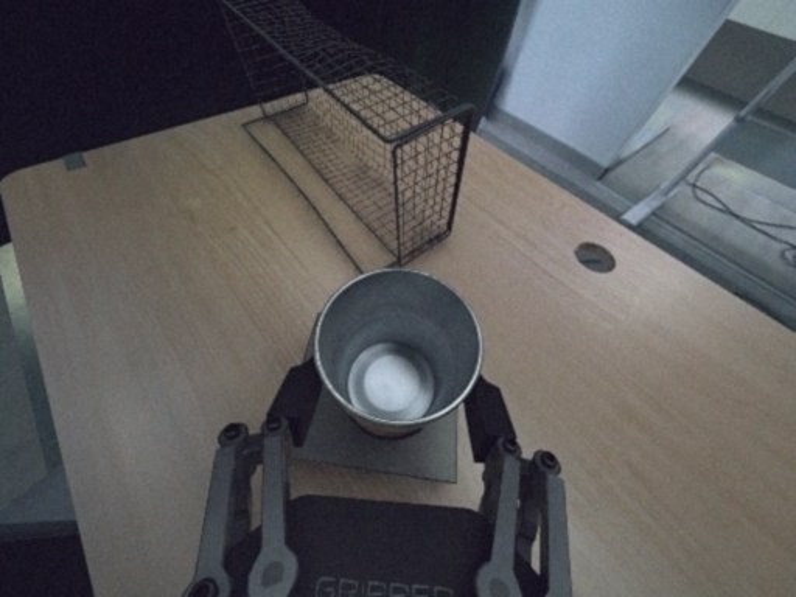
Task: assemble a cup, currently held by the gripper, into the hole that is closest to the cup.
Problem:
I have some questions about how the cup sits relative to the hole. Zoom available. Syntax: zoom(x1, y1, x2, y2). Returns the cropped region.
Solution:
zoom(270, 290, 490, 510)
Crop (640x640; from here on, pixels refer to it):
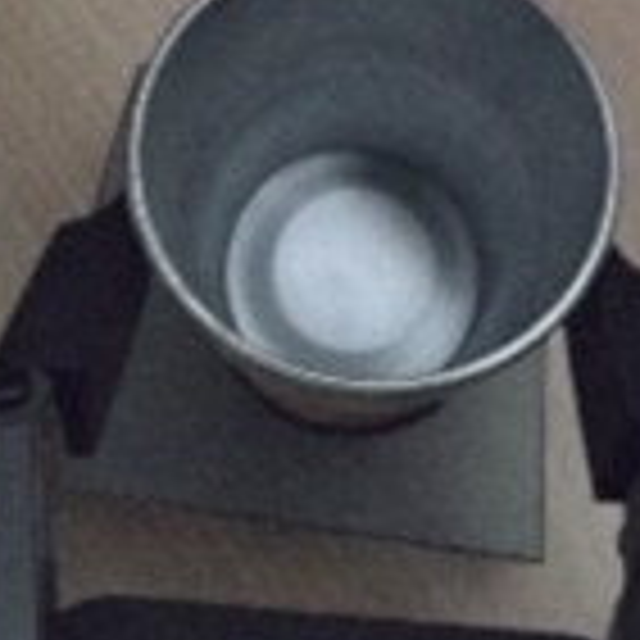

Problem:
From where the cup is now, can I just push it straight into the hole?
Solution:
Yes. It's lined up and straight, so push it straight in.
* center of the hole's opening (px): (353, 281)
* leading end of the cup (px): (354, 269)
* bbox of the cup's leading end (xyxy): [211, 139, 493, 424]
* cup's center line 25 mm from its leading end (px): (359, 238)
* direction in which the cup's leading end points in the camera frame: [-0.06, 0.52, 0.85]
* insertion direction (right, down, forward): [-0.06, 0.52, 0.85]
